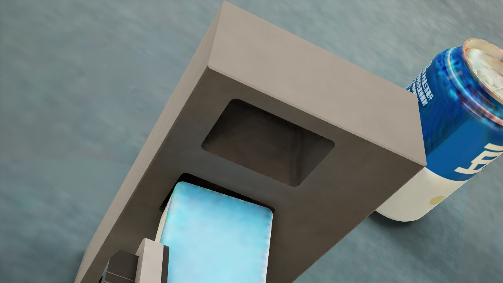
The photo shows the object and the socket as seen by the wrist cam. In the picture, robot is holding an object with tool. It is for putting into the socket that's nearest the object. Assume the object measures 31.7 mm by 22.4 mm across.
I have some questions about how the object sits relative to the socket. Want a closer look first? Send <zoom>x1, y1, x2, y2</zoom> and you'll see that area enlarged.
<zoom>110, 53, 340, 283</zoom>
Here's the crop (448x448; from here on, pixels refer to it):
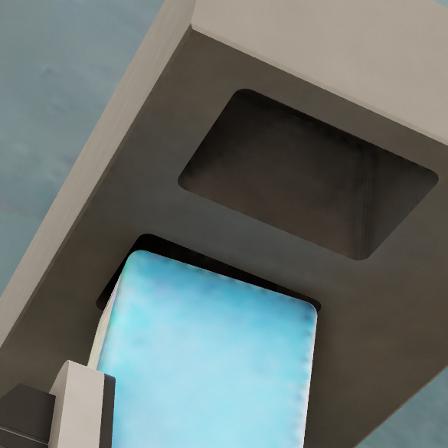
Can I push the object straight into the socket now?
No. Roll the object 6.3 degrees clockwise, as seen from its tail end. Then push it straight in.
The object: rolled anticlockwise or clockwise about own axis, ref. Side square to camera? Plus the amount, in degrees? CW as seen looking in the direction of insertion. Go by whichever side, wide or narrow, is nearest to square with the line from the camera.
11.5 degrees clockwise
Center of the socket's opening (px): (206, 305)
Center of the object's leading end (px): (207, 309)
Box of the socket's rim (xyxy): [92, 230, 325, 371]
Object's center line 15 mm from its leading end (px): (192, 387)
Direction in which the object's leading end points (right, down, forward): [0.11, -0.73, 0.68]
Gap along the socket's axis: 0.9 mm
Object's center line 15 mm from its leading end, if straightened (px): (193, 385)
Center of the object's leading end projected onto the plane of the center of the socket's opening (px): (208, 305)
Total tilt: 1.6 degrees
